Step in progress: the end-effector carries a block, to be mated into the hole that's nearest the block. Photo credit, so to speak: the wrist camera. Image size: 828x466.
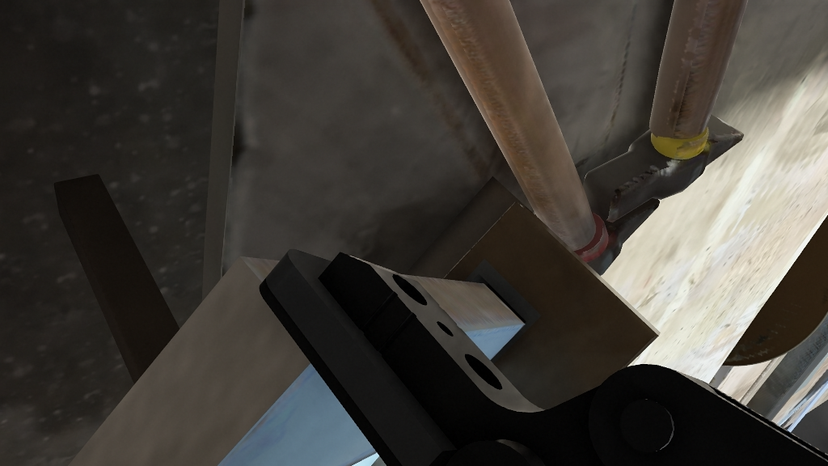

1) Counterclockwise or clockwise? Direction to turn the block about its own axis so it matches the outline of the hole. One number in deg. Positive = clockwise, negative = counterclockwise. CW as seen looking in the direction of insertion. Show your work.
Across its leading end, its midline runs from (434, 336) to (473, 377)
Matched to the hole, that would run from (434, 336) to (473, 377)
So it's rolled about 0°
=> 0
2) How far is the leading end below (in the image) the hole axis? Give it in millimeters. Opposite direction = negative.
1.9
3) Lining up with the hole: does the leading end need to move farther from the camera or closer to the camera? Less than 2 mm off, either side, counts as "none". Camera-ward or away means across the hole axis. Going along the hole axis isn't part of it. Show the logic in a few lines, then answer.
Leading end at (453, 356), hole at (448, 352)
Gap along the axis ≈ 8.0 mm
Pushed straight in, it lands at (460, 355)
Its miss has a component of 10.8 px closer to the camera
Scale that way ≈ 2.73 px/mm
Offset = 10.8 / 2.73 = 4.0 mm
=> farther
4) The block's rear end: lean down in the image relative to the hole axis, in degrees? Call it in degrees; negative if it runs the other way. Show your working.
Leading end at (453, 356)
50 mm back along its center line: (401, 369)
If it were straight, that would be at (401, 367)
The difference has a component of 1.6 px down in the image
At about 3.73 px/mm, that's 1.6 / 3.73 = 0.4 mm
Its rear end leans asin(0.4 / 50) = 0° that way
=> 0
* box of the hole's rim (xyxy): [376, 273, 526, 430]
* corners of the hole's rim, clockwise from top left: (479, 273), (526, 321), (419, 430), (376, 381)
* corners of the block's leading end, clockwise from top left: (484, 283), (525, 324), (423, 429), (386, 387)
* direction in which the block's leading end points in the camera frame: [0.34, 0.09, 0.94]
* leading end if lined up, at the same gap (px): (441, 353)
